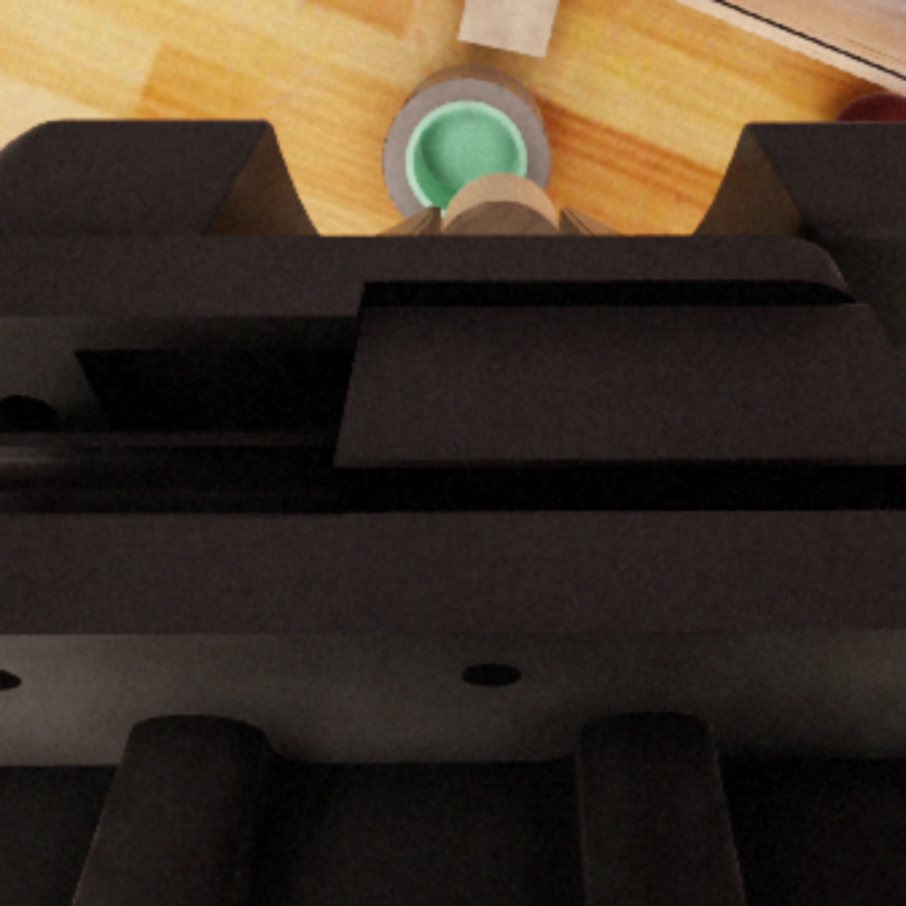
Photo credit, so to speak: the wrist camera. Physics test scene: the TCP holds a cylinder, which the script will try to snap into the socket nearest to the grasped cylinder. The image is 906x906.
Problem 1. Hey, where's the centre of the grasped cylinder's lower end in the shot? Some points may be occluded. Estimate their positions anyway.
[500, 234]
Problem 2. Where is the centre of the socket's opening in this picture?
[466, 161]
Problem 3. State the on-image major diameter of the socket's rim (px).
107 px
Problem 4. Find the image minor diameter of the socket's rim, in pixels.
105 px
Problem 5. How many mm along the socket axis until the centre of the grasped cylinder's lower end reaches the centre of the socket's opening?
31 mm
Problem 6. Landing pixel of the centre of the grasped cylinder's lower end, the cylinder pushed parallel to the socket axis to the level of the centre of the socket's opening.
[501, 187]
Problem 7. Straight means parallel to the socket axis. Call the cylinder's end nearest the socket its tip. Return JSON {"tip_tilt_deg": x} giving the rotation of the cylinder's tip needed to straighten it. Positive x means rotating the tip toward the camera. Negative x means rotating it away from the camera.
{"tip_tilt_deg": 9}
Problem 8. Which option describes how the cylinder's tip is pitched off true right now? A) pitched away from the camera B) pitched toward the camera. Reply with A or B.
A
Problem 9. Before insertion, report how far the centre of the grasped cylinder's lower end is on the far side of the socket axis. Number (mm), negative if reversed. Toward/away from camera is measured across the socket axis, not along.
7
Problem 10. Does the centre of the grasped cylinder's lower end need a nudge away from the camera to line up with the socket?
no
